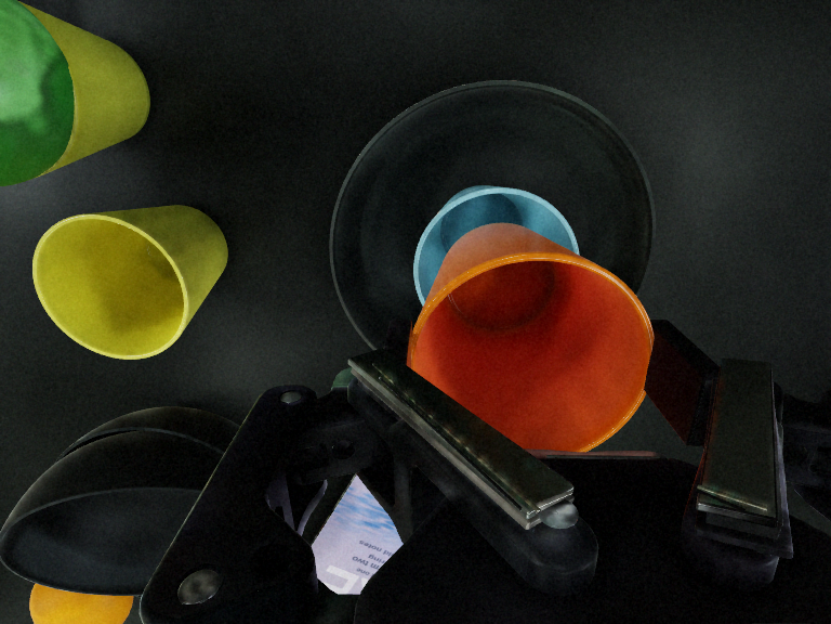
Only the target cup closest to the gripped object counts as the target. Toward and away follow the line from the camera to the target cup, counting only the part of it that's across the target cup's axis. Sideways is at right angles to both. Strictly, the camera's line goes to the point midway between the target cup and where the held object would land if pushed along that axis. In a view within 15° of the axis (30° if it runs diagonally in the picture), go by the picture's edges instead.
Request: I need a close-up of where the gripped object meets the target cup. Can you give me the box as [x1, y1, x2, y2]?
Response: [360, 70, 700, 410]
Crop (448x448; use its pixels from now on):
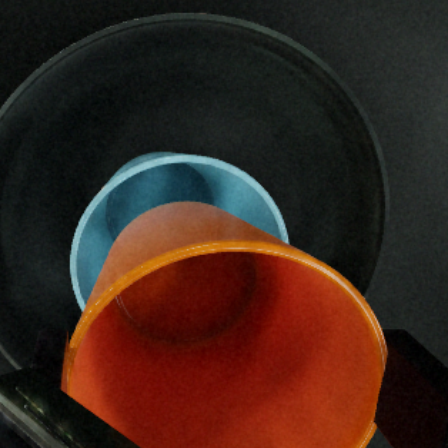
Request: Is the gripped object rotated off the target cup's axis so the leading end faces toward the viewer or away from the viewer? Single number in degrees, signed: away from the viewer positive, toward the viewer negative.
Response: -1
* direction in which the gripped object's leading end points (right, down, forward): [0.04, -0.41, 0.91]
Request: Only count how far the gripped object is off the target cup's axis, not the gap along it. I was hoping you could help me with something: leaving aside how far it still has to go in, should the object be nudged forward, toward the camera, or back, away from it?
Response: forward
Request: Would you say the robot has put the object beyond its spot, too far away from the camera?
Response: Yes
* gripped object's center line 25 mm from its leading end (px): (190, 302)
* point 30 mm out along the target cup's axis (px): (189, 297)
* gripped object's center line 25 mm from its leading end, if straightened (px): (190, 301)
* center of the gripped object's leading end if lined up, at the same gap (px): (179, 268)
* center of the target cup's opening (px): (179, 267)
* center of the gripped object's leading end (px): (181, 275)
